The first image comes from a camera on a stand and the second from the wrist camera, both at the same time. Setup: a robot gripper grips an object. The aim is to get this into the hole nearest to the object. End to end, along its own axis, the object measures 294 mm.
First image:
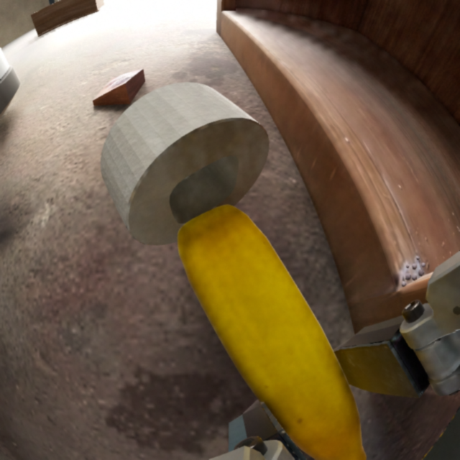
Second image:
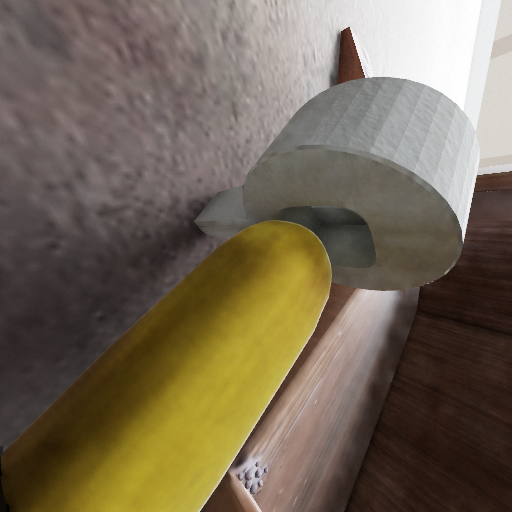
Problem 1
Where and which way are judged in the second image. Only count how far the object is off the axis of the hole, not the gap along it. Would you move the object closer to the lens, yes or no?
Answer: No
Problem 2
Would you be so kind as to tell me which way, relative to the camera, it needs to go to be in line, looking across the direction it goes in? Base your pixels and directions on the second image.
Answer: Away from the camera
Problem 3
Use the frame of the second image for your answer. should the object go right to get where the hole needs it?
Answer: yes
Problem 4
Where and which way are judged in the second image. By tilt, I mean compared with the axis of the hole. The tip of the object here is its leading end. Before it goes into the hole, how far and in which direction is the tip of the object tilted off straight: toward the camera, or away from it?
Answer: 2° away from the camera
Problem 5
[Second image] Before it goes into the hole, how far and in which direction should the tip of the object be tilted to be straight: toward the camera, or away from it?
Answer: 2° toward the camera
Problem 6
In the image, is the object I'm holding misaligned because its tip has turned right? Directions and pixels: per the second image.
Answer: Yes
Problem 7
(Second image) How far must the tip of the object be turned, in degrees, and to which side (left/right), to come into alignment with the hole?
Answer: 10 degrees, left
